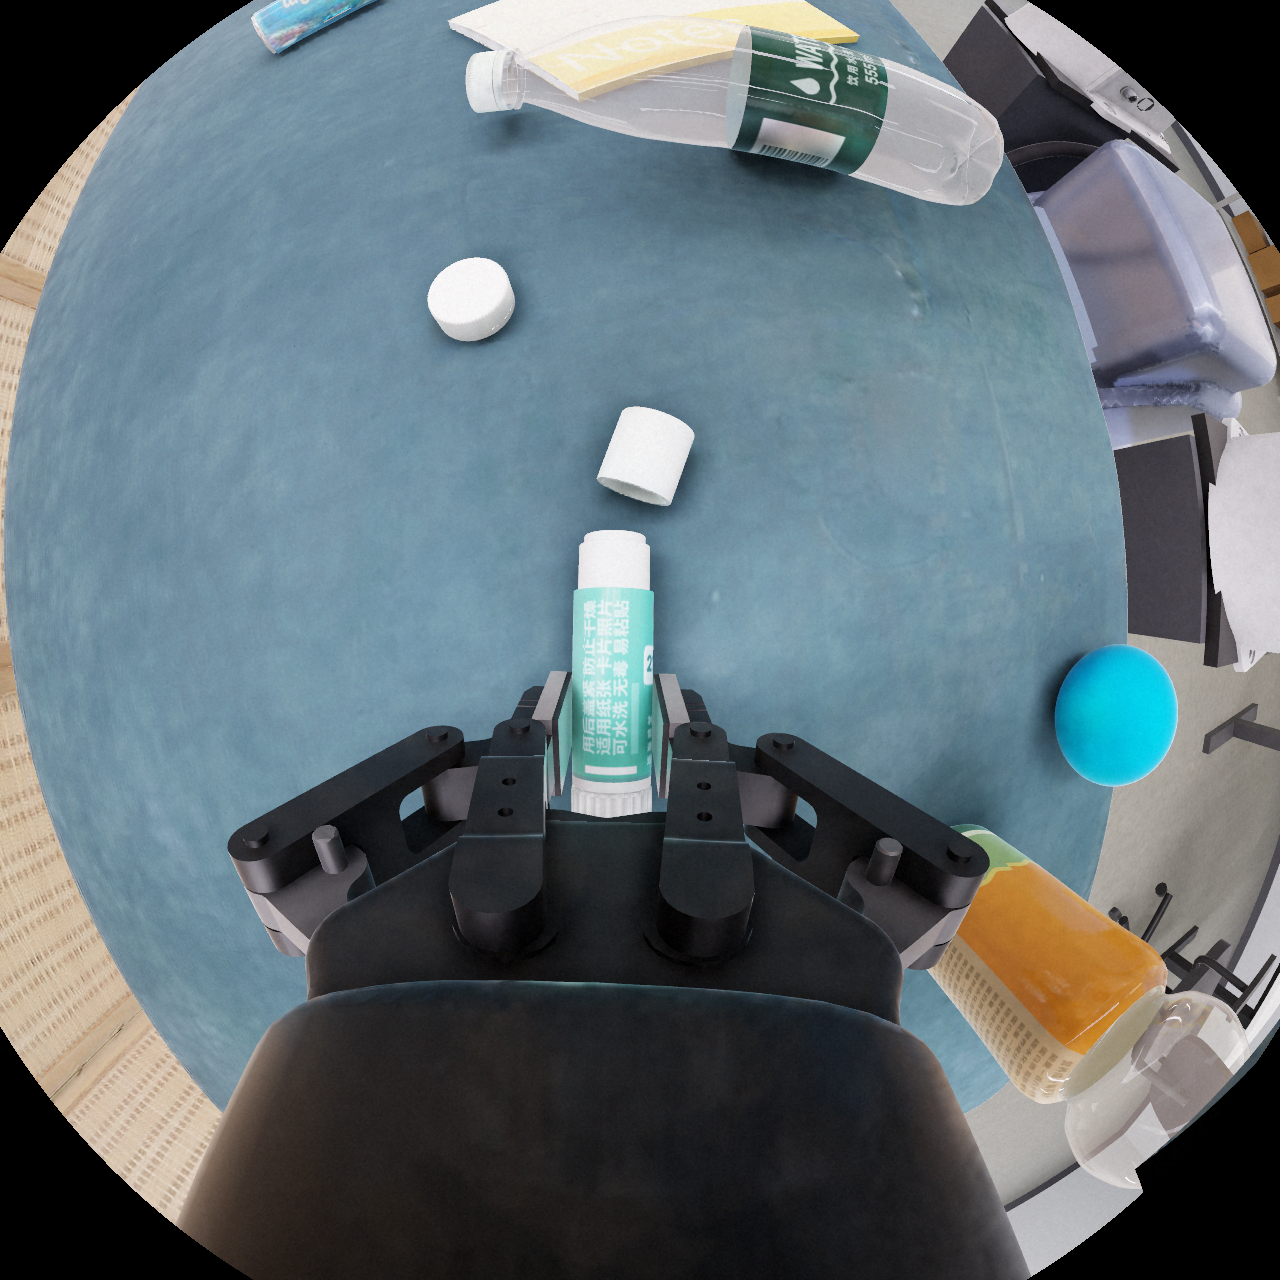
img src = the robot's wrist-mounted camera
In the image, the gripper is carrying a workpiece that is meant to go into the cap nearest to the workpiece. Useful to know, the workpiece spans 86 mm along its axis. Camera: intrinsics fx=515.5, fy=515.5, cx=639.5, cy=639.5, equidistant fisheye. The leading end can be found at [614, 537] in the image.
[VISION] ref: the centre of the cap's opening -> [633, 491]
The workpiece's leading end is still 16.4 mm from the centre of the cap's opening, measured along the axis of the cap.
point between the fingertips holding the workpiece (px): [612, 710]
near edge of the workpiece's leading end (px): [615, 529]
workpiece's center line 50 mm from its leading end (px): [612, 702]
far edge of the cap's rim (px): [631, 497]
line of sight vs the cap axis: 80°
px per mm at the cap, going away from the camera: 0.5
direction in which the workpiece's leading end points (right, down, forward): [0.01, -1.00, 0.03]
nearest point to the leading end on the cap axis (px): [616, 539]
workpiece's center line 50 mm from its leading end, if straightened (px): [562, 690]

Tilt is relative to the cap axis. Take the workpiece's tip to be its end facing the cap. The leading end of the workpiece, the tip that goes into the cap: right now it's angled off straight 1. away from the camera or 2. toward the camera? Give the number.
1

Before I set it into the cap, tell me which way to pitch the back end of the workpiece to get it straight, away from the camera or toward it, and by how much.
Away from the camera by 9°

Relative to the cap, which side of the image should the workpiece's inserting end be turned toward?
Right

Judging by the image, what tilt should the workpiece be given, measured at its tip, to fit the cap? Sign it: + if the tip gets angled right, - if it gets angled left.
18°

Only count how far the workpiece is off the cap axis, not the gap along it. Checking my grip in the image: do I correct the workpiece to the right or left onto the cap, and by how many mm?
Right, 0.7 mm

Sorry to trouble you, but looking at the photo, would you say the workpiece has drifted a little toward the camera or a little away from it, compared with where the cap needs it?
toward
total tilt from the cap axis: 20°
